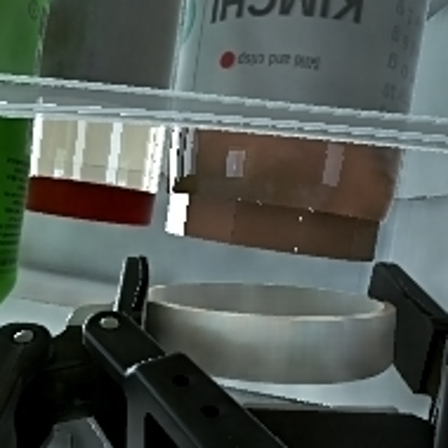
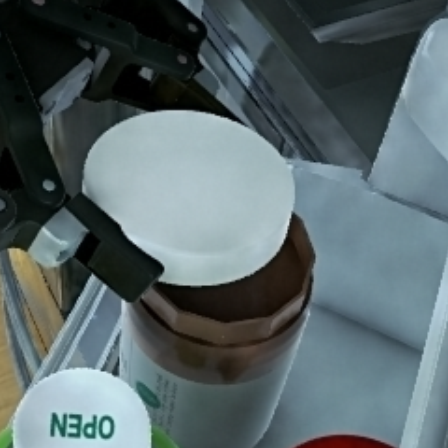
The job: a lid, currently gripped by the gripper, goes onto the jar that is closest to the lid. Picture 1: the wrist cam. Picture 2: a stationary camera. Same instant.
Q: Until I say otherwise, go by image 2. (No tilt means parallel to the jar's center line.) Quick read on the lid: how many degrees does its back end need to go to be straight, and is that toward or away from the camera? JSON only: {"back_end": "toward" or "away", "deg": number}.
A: {"back_end": "toward", "deg": 7}

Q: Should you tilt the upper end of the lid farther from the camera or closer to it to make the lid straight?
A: closer

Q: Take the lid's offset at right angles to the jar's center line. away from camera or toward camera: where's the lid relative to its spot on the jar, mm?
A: away from camera, 3.9 mm

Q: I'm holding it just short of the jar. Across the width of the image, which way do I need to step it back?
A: To the right.

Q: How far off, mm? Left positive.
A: 16.8 mm

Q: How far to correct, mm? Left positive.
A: -16.8 mm
